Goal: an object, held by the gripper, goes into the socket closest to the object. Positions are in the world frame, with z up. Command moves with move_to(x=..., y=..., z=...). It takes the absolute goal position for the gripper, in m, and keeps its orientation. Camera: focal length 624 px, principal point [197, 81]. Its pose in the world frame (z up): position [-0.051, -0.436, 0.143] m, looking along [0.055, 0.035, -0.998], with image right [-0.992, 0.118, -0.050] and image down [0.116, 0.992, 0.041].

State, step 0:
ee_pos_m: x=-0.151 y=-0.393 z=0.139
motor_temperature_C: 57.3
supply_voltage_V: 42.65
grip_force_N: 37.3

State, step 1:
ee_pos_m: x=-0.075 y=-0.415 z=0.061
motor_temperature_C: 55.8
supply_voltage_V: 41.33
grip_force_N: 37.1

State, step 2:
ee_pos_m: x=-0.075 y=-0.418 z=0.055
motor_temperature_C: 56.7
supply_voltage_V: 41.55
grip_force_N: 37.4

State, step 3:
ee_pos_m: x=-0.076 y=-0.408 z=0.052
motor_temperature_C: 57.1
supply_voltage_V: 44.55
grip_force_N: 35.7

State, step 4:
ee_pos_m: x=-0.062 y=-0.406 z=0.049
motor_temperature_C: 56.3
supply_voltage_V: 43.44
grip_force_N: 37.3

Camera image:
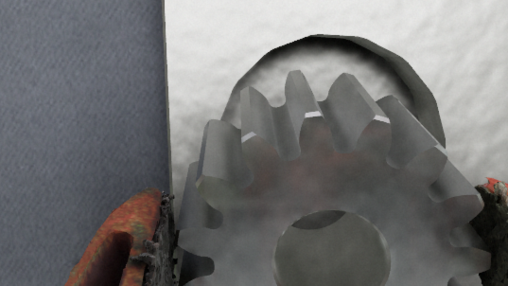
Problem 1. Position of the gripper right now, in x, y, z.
x=-0.062 y=-0.406 z=0.049

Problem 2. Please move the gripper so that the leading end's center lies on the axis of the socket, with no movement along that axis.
move_to(x=-0.068, y=-0.411, z=0.049)
